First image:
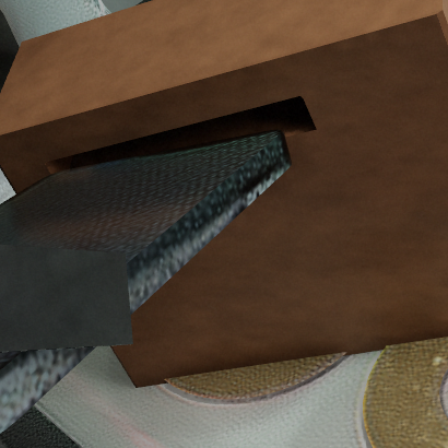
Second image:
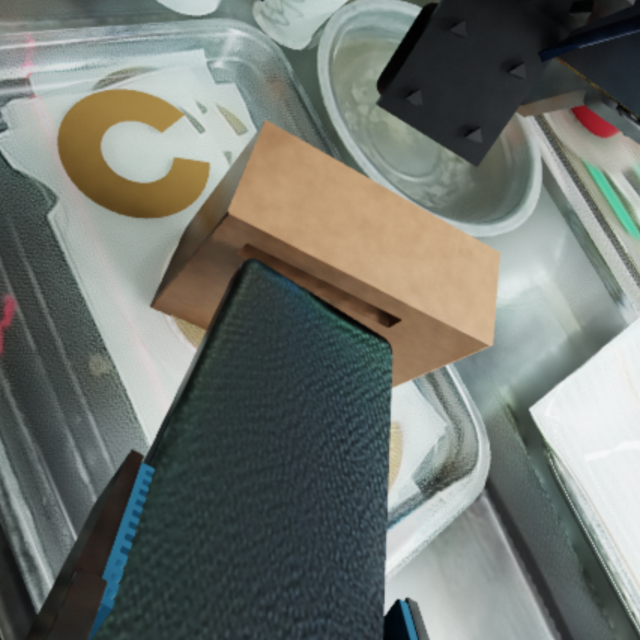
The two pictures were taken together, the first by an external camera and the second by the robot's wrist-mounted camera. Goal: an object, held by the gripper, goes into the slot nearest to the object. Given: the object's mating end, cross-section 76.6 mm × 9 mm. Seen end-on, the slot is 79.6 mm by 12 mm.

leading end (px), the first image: [169, 164]
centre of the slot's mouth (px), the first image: [174, 146]
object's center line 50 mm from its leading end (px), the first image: [87, 224]
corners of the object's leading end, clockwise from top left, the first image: [60, 169], [283, 127], [291, 159], [69, 198]
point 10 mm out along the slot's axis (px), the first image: [169, 168]
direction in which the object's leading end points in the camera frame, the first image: [0.52, -0.32, 0.79]
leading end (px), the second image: [317, 305]
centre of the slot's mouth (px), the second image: [321, 287]
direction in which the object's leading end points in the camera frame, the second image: [0.10, -0.47, 0.88]
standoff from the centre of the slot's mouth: 9 mm
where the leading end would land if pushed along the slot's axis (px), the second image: [322, 287]
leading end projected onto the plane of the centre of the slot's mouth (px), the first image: [174, 145]

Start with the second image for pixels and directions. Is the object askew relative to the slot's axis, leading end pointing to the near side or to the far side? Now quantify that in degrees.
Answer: far side, 25°

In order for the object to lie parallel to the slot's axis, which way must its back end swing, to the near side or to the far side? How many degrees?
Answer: far side, 25°

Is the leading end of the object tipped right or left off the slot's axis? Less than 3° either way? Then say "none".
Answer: none
